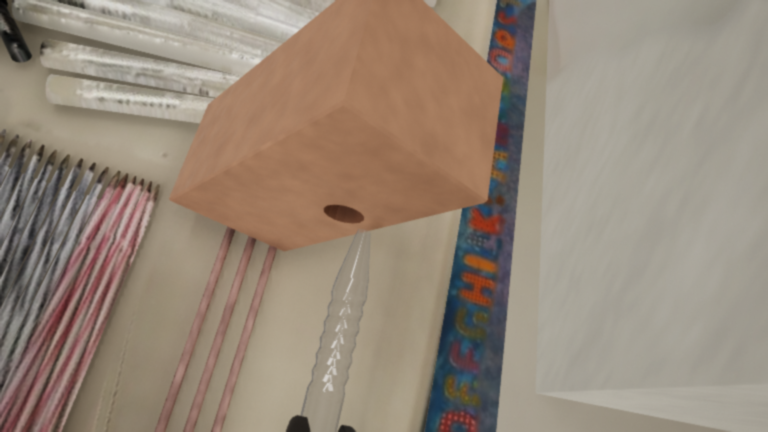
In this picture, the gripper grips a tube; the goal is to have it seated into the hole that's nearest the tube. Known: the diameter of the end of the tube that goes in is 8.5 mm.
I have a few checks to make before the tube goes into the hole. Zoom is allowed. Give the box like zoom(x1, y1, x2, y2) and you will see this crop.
zoom(300, 140, 460, 300)
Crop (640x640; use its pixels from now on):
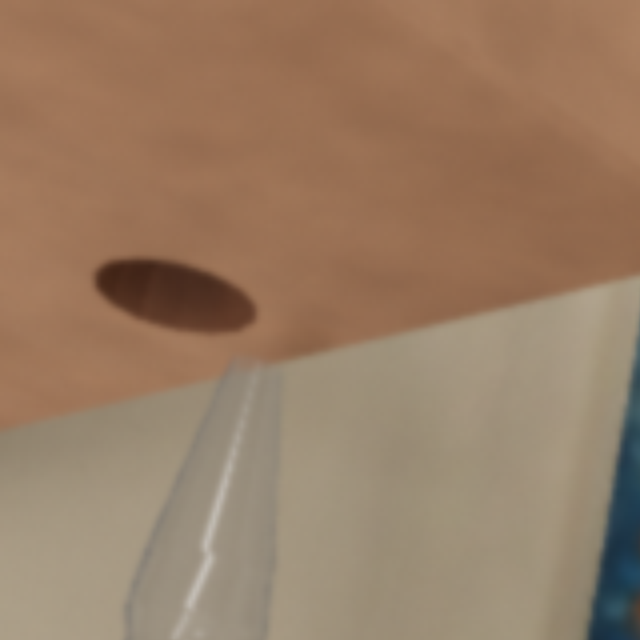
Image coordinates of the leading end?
(257, 365)
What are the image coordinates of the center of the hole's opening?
(175, 297)
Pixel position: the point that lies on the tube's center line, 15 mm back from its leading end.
(206, 579)
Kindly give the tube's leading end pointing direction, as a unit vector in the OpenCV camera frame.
[0.21, -0.93, 0.31]
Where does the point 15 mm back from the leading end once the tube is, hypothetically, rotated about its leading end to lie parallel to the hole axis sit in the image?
(208, 574)
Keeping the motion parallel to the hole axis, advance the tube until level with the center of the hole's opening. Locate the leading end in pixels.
(271, 302)
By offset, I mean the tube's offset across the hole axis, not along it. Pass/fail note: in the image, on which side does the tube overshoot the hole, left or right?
Right
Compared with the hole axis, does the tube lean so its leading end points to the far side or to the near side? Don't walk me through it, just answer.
Near side
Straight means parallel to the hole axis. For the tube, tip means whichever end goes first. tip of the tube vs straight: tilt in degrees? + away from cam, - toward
-5°
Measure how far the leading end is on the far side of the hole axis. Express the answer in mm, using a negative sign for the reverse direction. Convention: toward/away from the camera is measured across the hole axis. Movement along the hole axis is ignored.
-3.2
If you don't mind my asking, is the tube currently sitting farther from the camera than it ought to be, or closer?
closer
